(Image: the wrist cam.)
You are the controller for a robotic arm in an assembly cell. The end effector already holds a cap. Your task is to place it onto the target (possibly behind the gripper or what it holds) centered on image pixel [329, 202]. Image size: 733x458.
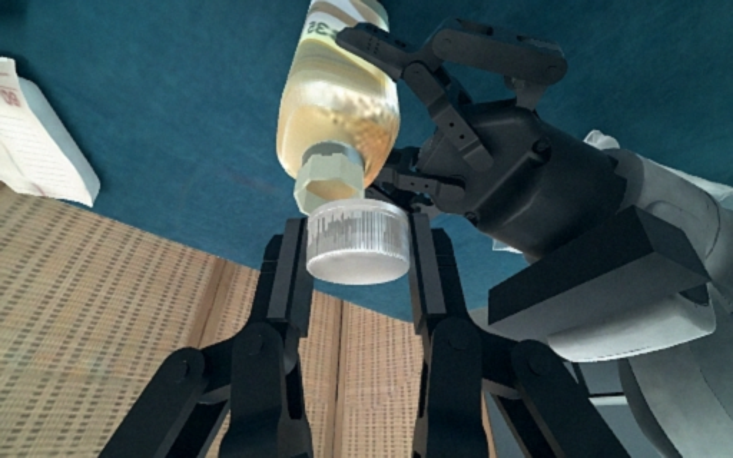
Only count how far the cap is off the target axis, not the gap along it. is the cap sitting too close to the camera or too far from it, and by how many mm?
too close to the camera, 10.6 mm
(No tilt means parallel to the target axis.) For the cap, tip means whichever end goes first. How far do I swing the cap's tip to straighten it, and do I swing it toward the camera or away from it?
9°, away from the camera
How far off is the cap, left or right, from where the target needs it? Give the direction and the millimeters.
12.0 mm right
